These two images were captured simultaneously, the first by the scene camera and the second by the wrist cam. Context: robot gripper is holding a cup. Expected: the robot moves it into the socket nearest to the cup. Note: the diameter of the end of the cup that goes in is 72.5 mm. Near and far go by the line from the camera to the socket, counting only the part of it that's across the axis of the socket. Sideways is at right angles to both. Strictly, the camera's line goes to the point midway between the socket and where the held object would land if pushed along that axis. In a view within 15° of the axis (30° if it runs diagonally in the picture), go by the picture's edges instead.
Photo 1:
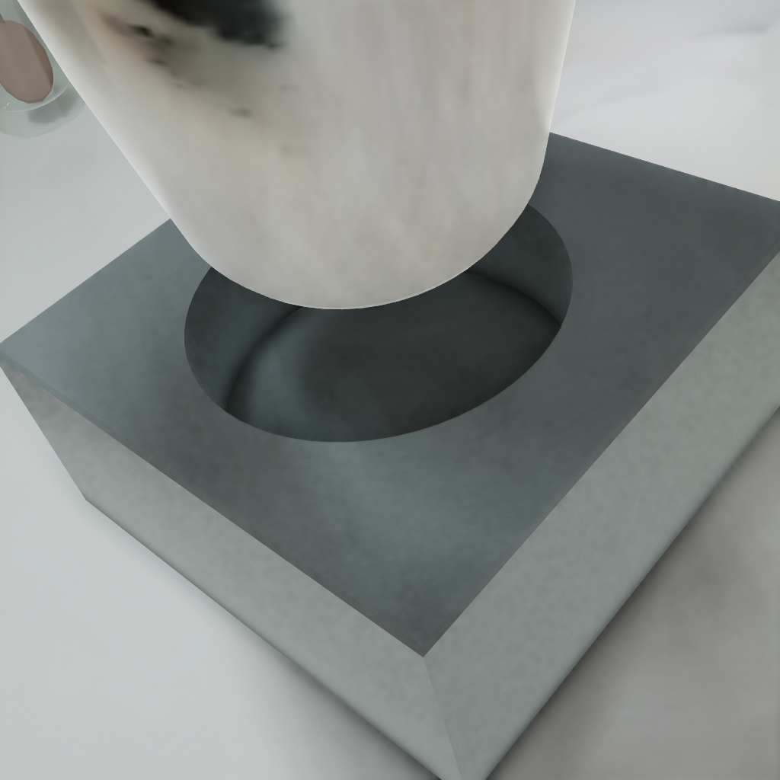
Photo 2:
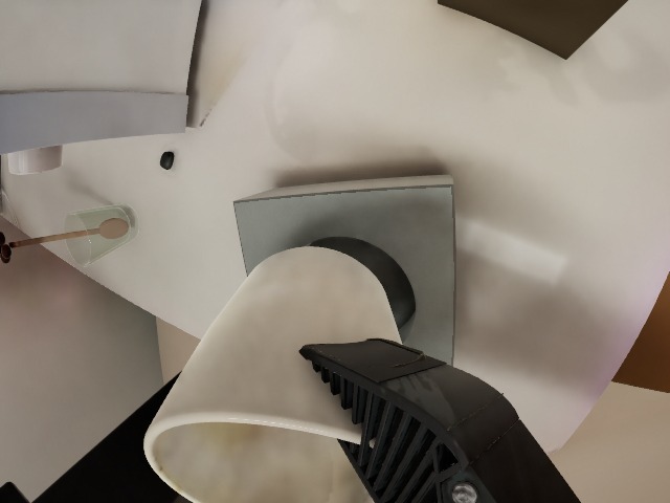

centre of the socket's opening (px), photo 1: (373, 292)
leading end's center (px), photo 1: (355, 159)
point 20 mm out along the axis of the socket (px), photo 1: (351, 206)
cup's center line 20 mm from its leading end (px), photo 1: (338, 80)
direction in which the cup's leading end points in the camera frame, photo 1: [0.11, 0.45, 0.89]
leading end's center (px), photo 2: (314, 308)
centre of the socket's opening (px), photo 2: (344, 305)
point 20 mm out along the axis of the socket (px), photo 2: (332, 323)
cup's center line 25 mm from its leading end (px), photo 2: (308, 344)
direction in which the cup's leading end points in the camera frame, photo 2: [0.05, -0.46, 0.89]
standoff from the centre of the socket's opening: 22.2 mm
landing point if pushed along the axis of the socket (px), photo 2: (330, 289)
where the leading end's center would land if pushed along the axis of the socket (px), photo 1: (378, 254)
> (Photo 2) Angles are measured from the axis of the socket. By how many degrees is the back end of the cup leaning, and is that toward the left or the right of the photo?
17.5°, toward the right.
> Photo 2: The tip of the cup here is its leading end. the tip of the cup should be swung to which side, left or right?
right
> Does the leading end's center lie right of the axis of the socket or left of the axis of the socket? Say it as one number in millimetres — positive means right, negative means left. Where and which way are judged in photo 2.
-10.9
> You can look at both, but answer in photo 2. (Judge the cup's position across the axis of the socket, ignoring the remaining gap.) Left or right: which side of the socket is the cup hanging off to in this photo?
left
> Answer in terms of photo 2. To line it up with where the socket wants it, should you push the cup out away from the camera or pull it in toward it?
Push out
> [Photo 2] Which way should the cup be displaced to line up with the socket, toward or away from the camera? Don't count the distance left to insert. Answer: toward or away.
away
